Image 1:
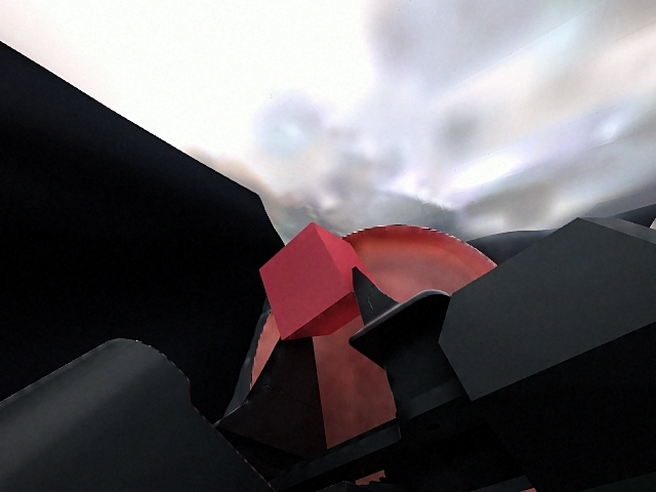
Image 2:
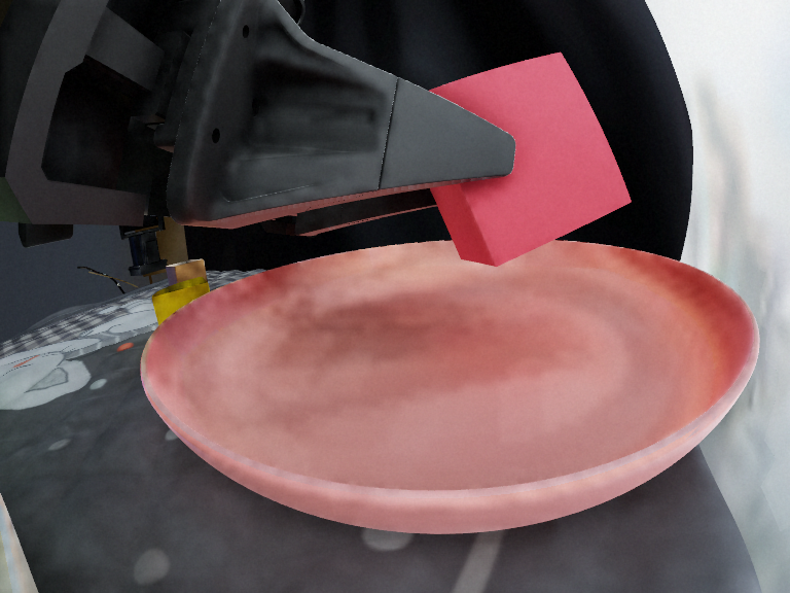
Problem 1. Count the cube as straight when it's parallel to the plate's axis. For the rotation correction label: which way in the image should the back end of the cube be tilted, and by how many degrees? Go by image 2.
Right, 20.6°
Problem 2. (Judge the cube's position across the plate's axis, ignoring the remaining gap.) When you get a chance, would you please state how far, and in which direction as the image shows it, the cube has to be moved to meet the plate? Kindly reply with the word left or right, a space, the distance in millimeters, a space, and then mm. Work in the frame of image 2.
left 32.7 mm
